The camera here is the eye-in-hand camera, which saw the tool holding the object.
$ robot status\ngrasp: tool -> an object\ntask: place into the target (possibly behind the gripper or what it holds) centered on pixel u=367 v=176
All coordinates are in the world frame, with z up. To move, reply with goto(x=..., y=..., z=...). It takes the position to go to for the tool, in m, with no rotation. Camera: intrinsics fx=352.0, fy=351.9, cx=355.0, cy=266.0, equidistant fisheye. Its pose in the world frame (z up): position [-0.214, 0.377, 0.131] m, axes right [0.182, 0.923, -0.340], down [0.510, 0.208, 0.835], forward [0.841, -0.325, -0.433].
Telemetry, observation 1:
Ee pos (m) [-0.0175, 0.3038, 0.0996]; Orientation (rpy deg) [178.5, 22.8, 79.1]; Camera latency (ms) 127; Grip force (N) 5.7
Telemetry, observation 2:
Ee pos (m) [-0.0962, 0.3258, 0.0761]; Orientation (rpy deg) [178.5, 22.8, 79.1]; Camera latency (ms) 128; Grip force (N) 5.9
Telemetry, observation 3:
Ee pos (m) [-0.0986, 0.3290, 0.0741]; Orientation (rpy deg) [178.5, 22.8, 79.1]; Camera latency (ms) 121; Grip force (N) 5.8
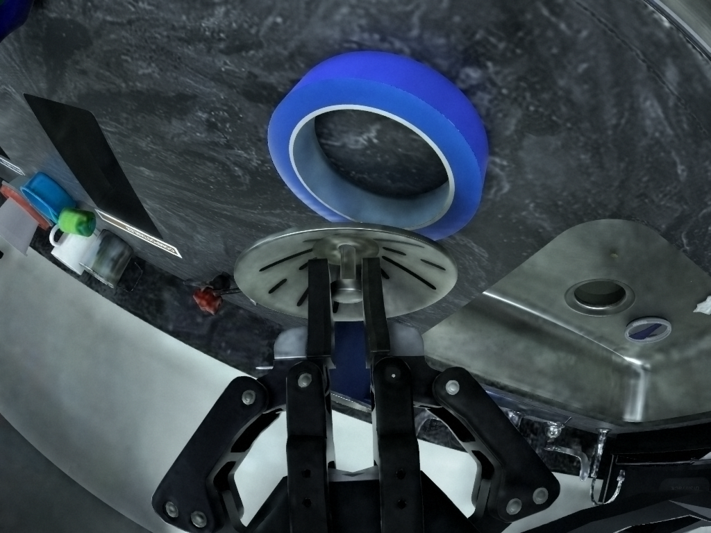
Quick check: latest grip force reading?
5.8 N
